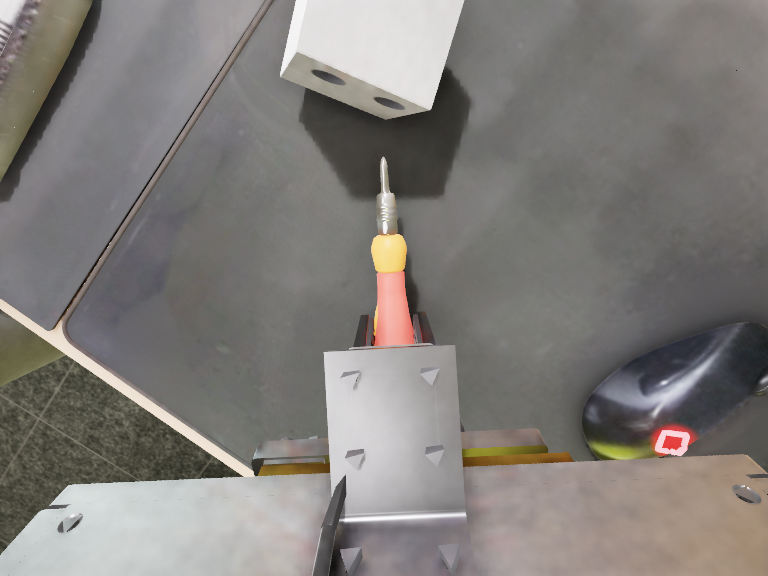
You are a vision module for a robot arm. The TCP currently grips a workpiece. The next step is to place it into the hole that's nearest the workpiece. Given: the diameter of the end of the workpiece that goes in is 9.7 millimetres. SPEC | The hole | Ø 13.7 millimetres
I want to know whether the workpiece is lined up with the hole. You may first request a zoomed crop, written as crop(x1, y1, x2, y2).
crop(320, 80, 520, 280)
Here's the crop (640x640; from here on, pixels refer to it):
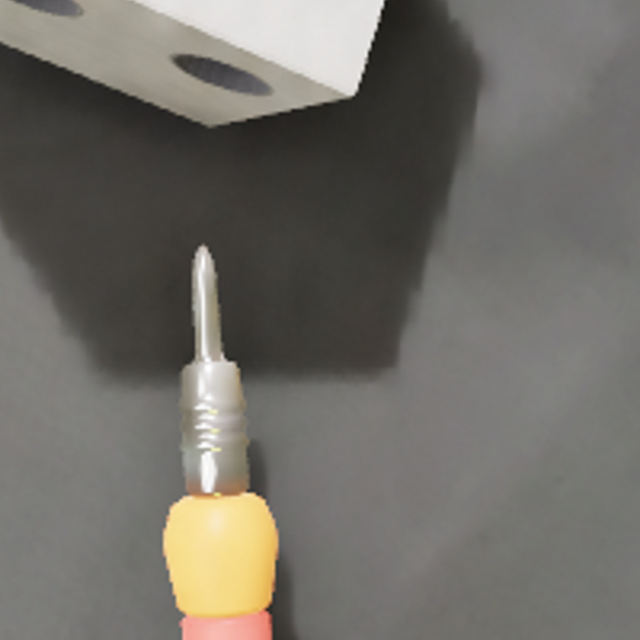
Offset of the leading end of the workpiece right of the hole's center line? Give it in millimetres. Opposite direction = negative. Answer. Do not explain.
3.9
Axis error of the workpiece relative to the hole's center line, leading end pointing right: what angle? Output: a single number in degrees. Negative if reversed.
-20
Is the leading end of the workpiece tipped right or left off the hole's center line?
Left
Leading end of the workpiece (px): (202, 246)
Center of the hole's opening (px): (221, 75)
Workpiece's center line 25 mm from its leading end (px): (213, 426)
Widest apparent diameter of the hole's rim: 101 px
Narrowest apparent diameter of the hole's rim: 23 px
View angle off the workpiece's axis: 83°
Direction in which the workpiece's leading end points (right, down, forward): [-0.07, -0.98, -0.21]
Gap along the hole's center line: 22.1 mm
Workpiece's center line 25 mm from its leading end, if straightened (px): (152, 419)
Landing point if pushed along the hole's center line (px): (248, 83)
